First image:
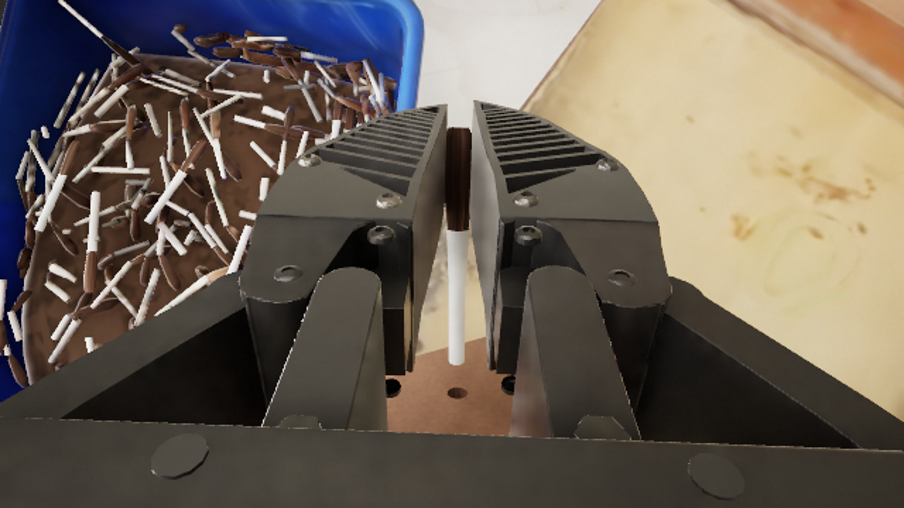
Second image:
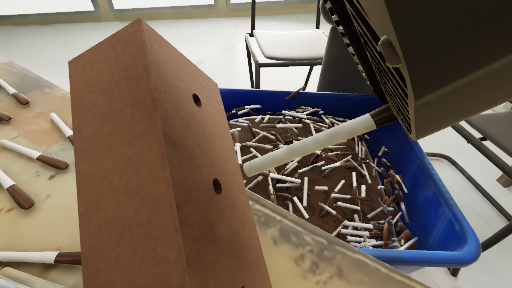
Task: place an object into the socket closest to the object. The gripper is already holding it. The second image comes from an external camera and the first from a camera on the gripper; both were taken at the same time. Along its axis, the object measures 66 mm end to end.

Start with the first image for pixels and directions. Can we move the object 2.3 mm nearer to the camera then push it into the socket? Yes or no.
No. That move goes the wrong way. Swing the object's rear end 2 degrees further from the camera, pivoting on its leading end. Move the object 2.3 mm further from the camera. Then slide it straight in.
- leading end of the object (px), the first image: (456, 361)
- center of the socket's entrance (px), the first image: (457, 393)
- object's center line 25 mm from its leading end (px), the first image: (457, 281)
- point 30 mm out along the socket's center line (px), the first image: (458, 301)
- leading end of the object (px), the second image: (246, 170)
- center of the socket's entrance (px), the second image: (217, 186)
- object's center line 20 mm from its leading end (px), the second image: (304, 147)
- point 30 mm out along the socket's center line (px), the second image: (300, 157)
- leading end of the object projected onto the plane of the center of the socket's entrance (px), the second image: (213, 182)
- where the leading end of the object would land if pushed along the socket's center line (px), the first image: (456, 397)
